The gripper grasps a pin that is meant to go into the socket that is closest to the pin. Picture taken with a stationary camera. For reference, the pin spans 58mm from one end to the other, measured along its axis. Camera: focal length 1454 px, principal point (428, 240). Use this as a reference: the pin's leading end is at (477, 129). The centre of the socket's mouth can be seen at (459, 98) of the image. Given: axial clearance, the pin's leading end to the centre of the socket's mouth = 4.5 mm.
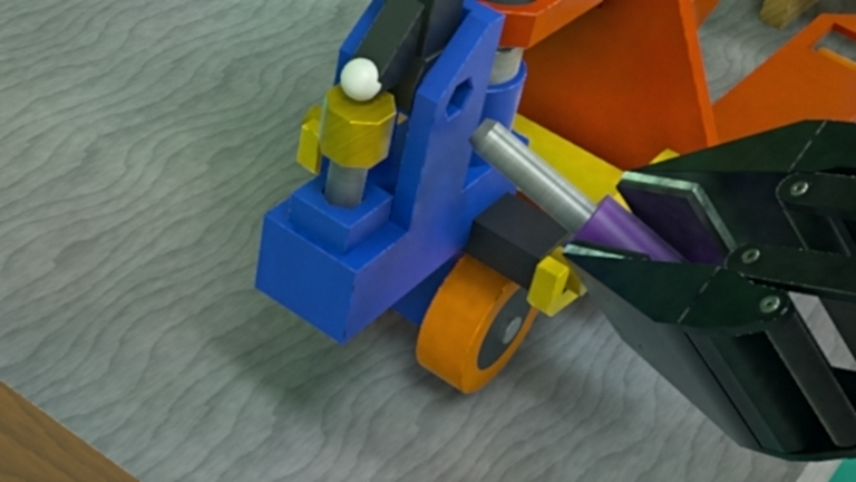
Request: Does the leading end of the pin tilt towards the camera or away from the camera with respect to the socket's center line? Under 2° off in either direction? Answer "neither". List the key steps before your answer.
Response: If it were straight, the pin would be seen about 69° from end-on
It's seen about 89° from end-on
Its tail end leans 89 - 69 = 20° away from the camera, so its leading end points towards the camera
=> towards
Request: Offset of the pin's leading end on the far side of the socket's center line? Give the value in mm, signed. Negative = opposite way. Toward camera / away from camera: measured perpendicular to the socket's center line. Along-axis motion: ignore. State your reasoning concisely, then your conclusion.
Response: Leading end at (477, 129), socket at (459, 98)
Gap along the axis ≈ 4.5 mm
Pushed straight in, it lands at (460, 119)
Its miss has a component of 11.1 px away from the camera
Scale that way ≈ 1.76 px/mm
Offset = 11.1 / 1.76 = 6.3 mm
=> +6.3
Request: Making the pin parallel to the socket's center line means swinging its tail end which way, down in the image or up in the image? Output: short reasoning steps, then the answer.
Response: Leading end at (477, 129)
30 mm back along its center line: (584, 219)
If it were straight, that would be at (594, 197)
The difference has a component of 25.3 px down in the image
At about 4.78 px/mm, that's 25.3 / 4.78 = 5.3 mm
Its tail end leans asin(5.3 / 30) = 10° that way, so its leading end points up in the image
=> up
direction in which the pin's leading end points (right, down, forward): [-0.76, -0.65, -0.01]
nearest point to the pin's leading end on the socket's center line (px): (476, 108)
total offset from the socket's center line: 7.3 mm
